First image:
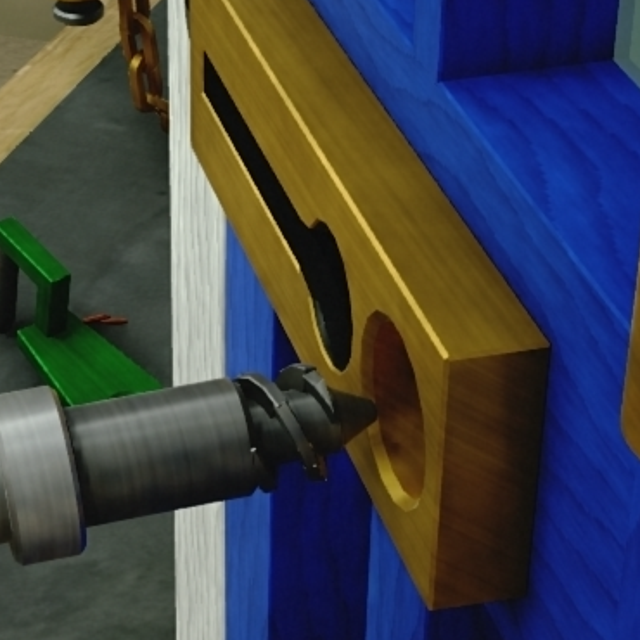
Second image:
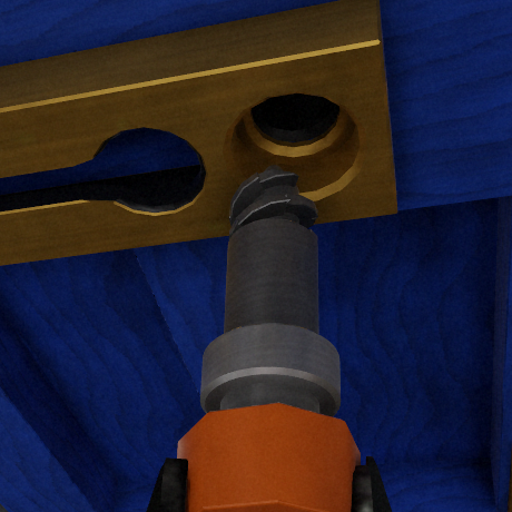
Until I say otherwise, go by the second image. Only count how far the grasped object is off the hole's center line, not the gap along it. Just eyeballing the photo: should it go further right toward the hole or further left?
It should go further right.
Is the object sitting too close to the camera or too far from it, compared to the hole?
Too far
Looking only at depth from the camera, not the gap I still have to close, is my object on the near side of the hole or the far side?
It's on the far side.
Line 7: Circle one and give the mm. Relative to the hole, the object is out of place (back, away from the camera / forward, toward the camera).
Back, away from the camera, 2.7 mm
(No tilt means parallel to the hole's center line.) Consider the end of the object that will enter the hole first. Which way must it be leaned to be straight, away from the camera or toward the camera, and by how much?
Away from the camera, 4°
